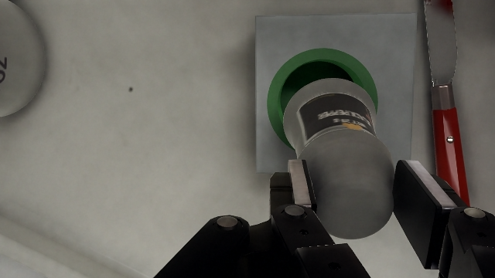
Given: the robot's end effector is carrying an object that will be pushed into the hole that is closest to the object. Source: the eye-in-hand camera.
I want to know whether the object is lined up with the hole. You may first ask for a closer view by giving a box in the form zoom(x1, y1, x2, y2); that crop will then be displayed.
zoom(190, 0, 460, 270)
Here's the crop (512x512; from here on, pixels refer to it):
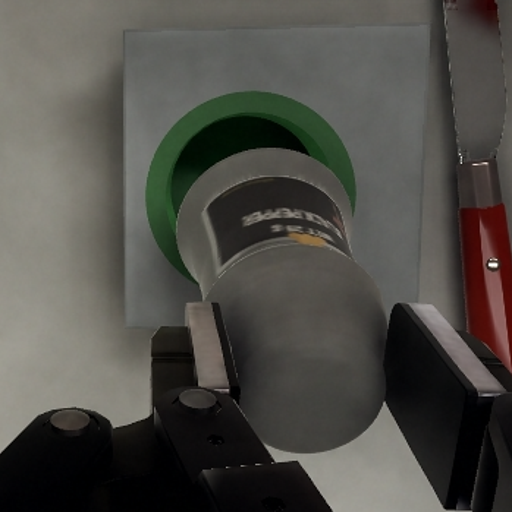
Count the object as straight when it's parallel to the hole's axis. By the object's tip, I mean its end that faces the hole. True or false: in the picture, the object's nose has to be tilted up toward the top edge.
False
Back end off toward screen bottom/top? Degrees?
Toward screen bottom, 22.0°
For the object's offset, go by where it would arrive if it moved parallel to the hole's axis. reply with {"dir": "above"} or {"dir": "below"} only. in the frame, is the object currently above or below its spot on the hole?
{"dir": "below"}
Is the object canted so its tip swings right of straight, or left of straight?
Left
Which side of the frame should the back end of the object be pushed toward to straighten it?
Left
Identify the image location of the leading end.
(262,226)
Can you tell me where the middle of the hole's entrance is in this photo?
(249,196)
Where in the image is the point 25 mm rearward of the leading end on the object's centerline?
(276,277)
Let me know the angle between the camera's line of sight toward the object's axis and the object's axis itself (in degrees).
28.9
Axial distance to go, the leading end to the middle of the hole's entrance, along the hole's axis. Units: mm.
Unclear from nearly end-on: roughly 11 to 37 mm. A side view would help.
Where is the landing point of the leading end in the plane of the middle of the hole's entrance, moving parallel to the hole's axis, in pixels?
(256,218)
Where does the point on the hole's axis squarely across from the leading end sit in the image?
(254,202)
